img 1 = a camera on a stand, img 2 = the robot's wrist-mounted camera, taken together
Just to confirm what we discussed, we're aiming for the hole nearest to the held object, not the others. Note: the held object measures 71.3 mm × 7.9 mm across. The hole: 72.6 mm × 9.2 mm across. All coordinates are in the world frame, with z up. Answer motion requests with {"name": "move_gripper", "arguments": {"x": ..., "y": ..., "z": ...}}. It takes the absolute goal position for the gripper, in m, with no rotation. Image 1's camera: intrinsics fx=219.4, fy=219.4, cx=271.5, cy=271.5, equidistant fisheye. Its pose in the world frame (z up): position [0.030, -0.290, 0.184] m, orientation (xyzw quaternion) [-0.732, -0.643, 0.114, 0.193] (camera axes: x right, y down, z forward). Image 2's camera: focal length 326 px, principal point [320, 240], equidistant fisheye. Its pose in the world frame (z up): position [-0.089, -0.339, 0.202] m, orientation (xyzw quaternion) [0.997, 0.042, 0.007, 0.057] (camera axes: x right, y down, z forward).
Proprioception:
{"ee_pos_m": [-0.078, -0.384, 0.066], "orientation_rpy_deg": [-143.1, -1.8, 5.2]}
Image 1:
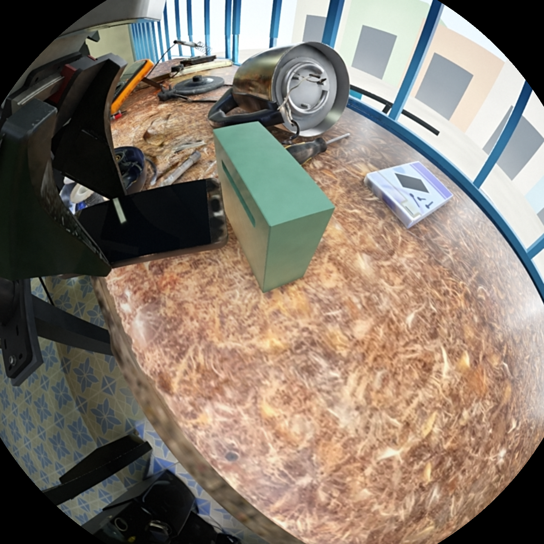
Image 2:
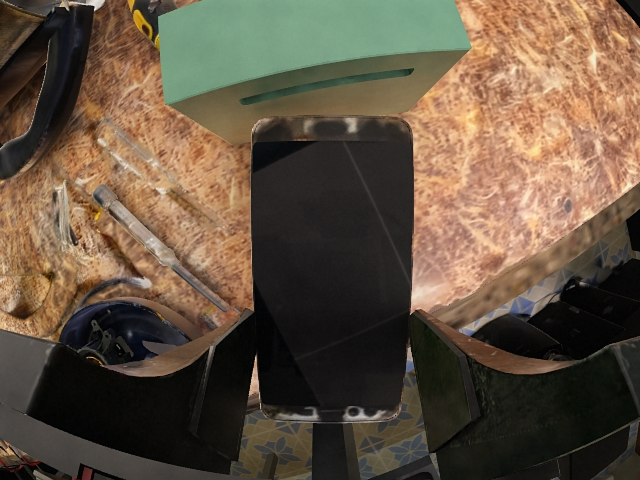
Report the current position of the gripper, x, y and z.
[-0.078, -0.384, 0.066]
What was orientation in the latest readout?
[-143.1, -1.8, 5.2]
